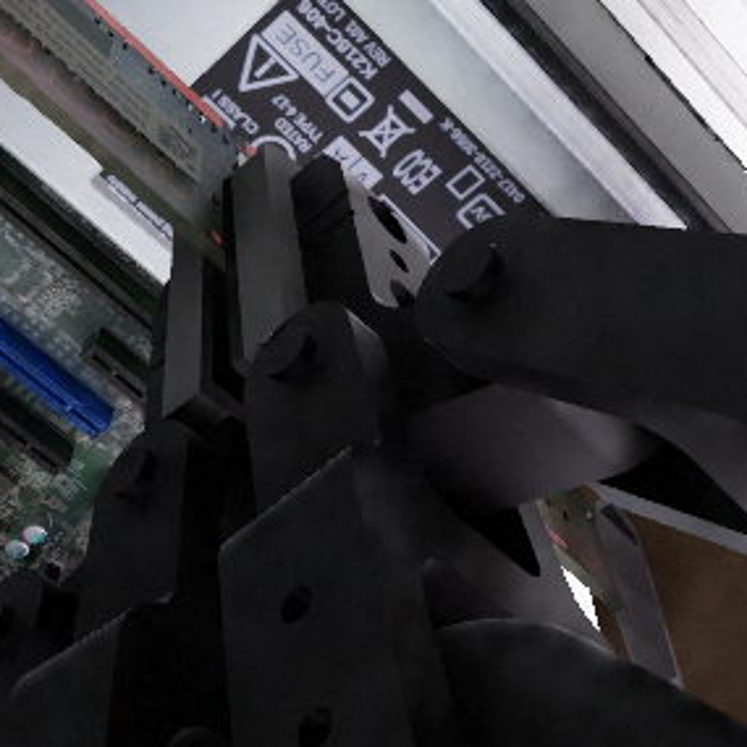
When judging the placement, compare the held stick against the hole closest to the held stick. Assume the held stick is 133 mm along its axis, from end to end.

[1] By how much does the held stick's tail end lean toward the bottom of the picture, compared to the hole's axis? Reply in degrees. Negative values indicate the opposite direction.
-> 0
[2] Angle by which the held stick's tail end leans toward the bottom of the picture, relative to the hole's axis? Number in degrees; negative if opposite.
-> 0
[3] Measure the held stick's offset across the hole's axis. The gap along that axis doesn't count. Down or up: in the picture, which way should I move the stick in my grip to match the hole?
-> down
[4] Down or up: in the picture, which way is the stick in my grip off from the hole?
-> up
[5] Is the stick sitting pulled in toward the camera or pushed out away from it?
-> Pushed out away from the camera, 10.9 mm.
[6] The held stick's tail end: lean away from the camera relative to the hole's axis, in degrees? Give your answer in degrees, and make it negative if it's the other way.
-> -6
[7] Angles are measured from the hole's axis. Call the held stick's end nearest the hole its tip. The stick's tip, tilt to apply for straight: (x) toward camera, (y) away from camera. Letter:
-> x
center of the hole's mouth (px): [631, 588]
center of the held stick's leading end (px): [591, 524]
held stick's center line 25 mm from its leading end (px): [481, 424]
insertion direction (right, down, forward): [0.70, 0.64, 0.32]
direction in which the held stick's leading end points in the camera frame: [0.67, 0.61, 0.42]
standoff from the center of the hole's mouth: 3.1 mm
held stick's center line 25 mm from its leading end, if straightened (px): [474, 416]
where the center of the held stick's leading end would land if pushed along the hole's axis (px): [605, 537]
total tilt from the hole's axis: 6°
